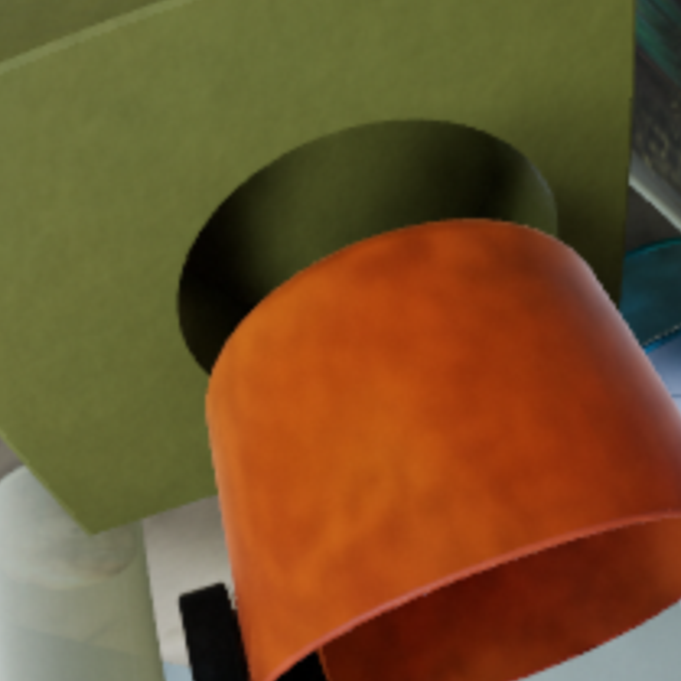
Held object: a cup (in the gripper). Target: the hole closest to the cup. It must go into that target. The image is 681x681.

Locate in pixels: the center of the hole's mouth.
[375, 285]
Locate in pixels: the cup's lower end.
[399, 347]
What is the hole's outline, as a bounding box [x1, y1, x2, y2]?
[177, 119, 558, 412]
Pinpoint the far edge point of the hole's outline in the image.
[419, 392]
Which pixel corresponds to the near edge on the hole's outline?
[314, 139]
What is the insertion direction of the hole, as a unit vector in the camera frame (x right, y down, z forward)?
[-0.24, -0.79, 0.57]
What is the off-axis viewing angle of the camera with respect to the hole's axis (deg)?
47
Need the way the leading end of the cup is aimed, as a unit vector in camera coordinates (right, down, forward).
[-0.27, -0.84, 0.47]
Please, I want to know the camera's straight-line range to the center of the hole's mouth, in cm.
16.1 cm
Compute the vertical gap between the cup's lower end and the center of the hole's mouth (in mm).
18.0
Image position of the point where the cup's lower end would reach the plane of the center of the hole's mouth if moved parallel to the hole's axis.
[369, 273]
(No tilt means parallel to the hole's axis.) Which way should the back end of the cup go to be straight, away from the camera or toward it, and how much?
Toward the camera, 6 degrees.
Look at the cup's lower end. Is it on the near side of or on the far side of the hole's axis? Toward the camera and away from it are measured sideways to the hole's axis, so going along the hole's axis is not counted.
near side
